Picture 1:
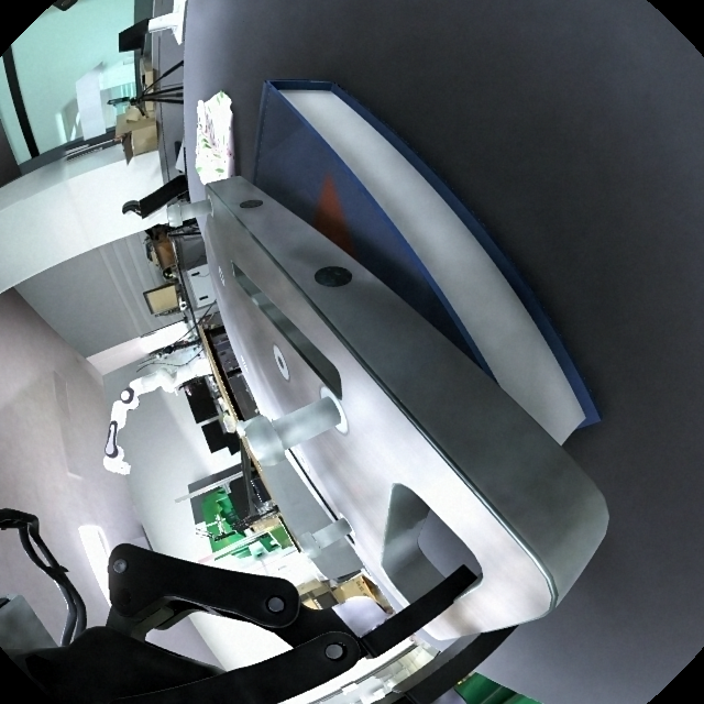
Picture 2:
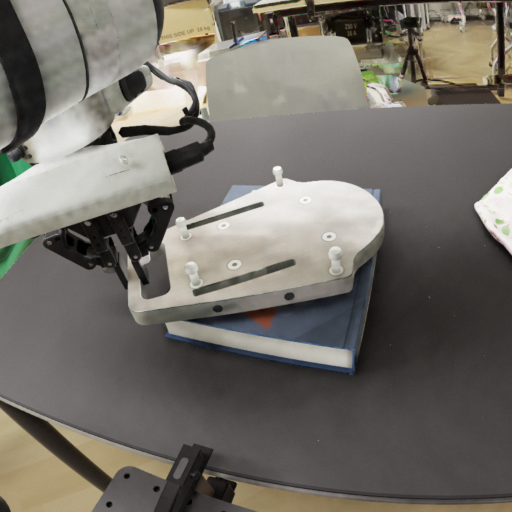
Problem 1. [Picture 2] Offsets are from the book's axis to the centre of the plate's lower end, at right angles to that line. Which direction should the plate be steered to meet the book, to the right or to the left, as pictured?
It should be steered to the right.
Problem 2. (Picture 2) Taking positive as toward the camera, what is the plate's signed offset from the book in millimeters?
+16.7 mm
